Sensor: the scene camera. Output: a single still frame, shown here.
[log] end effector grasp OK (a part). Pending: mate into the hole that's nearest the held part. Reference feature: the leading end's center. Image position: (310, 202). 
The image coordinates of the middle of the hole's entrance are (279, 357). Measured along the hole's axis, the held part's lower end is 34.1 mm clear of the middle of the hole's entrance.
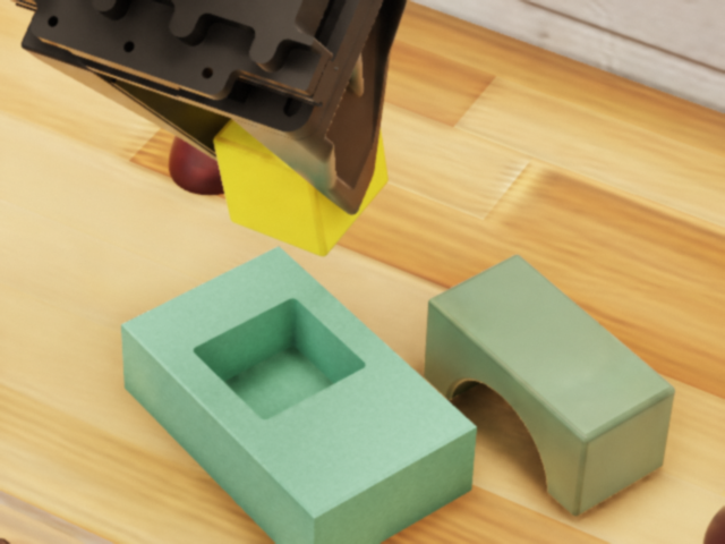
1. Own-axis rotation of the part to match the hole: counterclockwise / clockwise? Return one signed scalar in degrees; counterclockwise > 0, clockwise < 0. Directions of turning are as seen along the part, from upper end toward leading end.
-19
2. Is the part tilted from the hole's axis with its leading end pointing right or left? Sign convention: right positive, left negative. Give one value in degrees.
8
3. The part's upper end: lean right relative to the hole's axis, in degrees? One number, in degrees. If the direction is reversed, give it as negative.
-8
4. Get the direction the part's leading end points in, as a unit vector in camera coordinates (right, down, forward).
[0.11, 0.68, 0.72]
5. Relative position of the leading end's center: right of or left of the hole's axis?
right
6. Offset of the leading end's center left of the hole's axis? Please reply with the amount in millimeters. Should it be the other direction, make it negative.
-7.3
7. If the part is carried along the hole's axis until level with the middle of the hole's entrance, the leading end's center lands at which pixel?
(308, 302)
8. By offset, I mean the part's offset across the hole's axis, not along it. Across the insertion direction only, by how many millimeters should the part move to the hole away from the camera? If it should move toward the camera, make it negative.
-19.8 mm
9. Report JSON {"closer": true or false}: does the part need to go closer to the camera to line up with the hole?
{"closer": true}
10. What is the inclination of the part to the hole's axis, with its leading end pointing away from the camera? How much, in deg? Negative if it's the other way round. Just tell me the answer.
3
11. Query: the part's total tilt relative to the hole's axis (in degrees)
9
